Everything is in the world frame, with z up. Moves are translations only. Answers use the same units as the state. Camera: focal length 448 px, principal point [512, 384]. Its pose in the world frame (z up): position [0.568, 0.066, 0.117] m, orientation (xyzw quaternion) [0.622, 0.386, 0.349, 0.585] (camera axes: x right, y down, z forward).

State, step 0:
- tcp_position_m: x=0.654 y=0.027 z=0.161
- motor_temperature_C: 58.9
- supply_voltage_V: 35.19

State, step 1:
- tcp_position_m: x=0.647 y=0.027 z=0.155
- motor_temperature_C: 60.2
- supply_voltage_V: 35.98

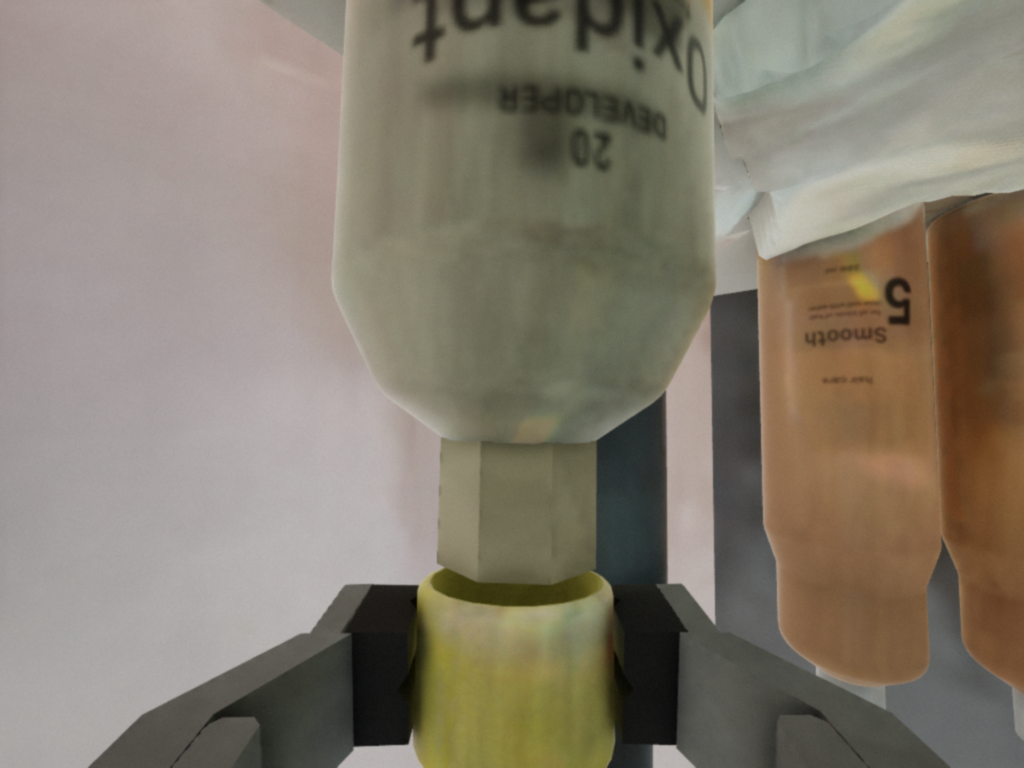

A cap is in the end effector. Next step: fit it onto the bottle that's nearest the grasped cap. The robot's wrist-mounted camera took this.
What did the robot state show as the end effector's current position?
x=0.647 y=0.027 z=0.155
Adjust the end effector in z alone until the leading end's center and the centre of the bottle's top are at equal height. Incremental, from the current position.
x=0.000 y=0.000 z=-0.004
